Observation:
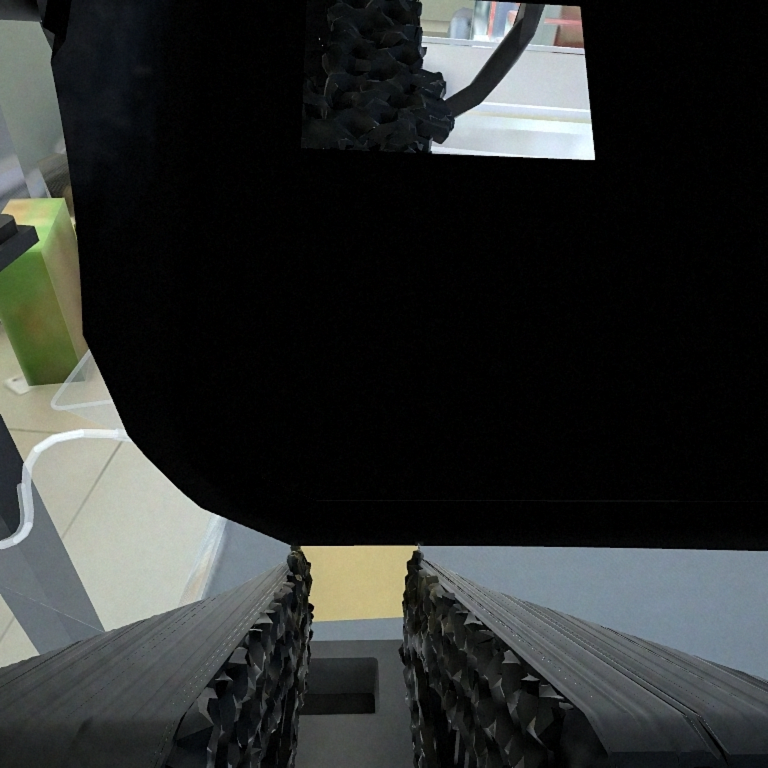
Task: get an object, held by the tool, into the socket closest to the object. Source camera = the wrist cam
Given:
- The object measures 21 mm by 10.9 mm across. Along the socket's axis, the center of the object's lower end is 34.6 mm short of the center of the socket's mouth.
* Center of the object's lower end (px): (355, 598)
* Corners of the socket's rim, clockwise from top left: (283, 658), (378, 657), (380, 713), (278, 715)
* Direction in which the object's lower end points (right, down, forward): [-0.05, 0.86, 0.51]
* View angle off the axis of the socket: 24 degrees
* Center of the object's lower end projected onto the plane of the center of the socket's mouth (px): (352, 679)
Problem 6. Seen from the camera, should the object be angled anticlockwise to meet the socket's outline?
No
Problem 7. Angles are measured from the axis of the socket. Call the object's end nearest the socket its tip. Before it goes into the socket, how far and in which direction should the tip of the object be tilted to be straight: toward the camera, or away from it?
7° away from the camera
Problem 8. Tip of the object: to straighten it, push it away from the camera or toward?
Away
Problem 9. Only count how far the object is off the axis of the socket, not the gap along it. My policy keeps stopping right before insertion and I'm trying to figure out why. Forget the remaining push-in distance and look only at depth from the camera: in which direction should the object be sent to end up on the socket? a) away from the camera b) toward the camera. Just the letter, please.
b
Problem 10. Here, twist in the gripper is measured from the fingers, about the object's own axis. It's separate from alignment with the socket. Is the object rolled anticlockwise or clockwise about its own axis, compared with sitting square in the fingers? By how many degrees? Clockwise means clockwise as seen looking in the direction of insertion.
Anticlockwise, 3 degrees
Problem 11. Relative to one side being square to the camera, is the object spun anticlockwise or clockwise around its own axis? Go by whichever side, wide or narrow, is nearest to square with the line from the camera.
Anticlockwise
